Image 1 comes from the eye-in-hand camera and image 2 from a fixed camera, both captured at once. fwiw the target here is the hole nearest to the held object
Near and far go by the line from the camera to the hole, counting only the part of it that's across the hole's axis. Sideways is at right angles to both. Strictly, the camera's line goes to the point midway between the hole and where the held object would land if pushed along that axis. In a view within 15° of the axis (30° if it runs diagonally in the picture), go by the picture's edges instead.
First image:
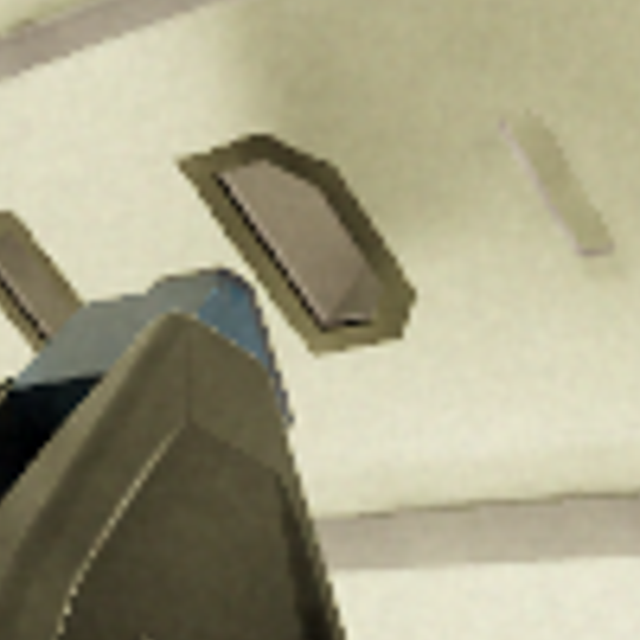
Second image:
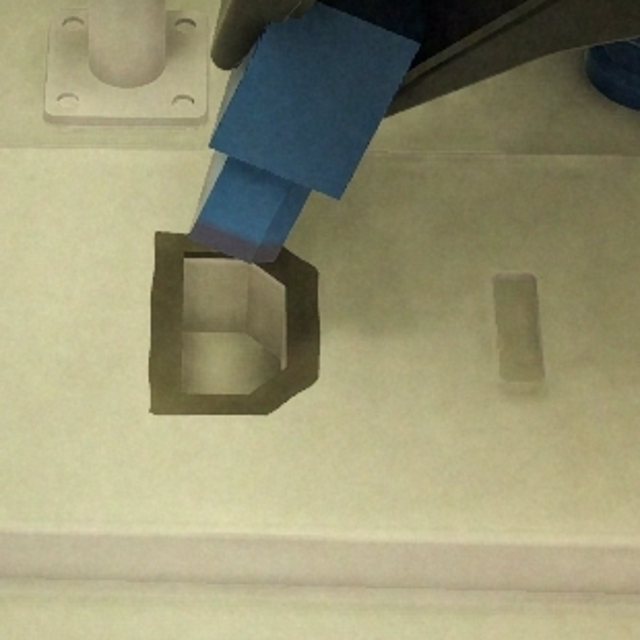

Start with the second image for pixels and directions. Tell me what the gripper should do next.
Tilt the held object's back end 21 deg left and 14 deg to the near side, pivoting on its leading end. Then push it straight in.
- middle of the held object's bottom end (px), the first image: (231, 360)
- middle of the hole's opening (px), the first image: (307, 246)
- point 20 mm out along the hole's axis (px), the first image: (198, 401)
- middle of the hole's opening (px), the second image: (234, 321)
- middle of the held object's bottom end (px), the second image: (241, 213)
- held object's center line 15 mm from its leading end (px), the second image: (306, 78)
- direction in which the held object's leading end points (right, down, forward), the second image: [-0.35, 0.76, 0.55]
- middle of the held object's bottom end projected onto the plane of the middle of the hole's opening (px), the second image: (236, 323)
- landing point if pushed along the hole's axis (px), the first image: (310, 247)

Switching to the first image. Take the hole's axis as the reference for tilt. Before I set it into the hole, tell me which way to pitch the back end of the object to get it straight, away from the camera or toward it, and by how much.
Away from the camera by 25°
